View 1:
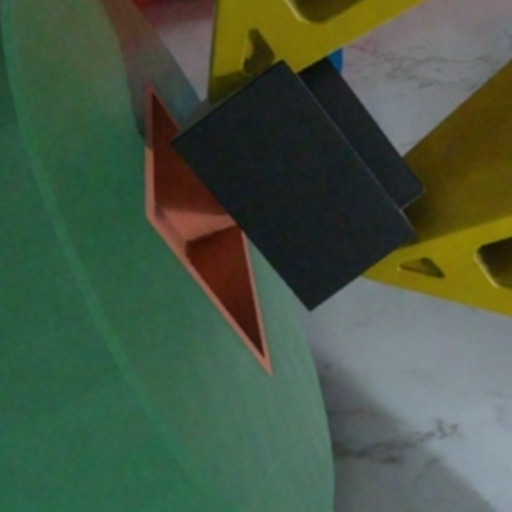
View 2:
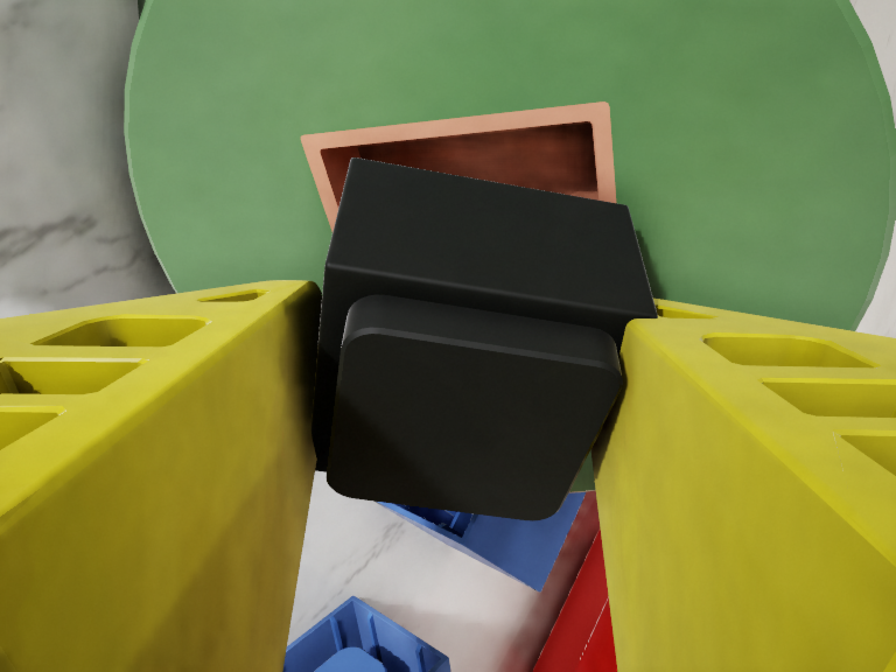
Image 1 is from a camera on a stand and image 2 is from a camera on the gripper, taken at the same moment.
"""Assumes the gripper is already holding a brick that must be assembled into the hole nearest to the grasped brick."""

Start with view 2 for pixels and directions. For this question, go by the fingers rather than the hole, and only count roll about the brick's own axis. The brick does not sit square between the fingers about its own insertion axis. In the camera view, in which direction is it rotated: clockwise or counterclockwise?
Clockwise

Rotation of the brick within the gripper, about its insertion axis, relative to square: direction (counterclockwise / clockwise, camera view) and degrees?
clockwise, 11°

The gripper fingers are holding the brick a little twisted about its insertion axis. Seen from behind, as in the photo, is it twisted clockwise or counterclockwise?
Clockwise

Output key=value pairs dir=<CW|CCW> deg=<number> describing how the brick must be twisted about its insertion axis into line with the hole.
dir=CCW deg=23

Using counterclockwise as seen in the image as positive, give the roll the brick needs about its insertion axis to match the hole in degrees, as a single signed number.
23

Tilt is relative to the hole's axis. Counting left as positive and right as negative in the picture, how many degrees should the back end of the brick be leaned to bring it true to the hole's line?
11°

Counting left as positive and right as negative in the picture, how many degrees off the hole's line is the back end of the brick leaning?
-11°
